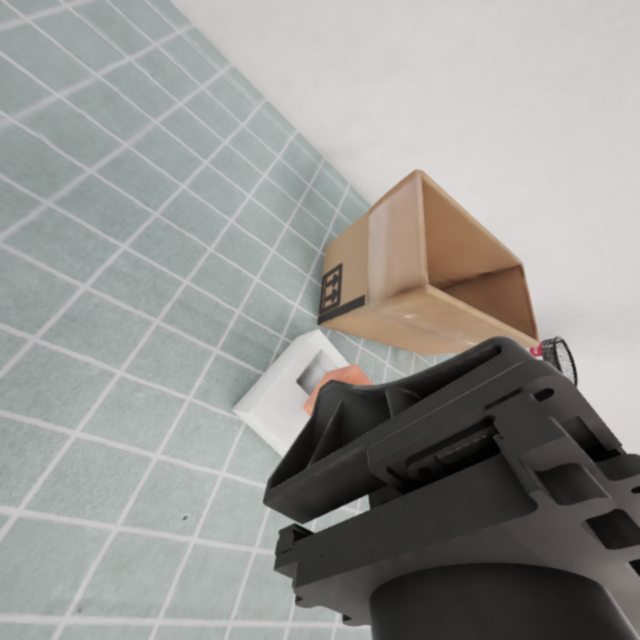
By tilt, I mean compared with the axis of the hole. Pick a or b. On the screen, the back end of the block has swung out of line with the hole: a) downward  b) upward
b
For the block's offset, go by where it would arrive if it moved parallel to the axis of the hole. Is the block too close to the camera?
Yes.
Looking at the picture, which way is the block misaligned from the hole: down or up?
Down
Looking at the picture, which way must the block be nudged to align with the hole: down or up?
Up
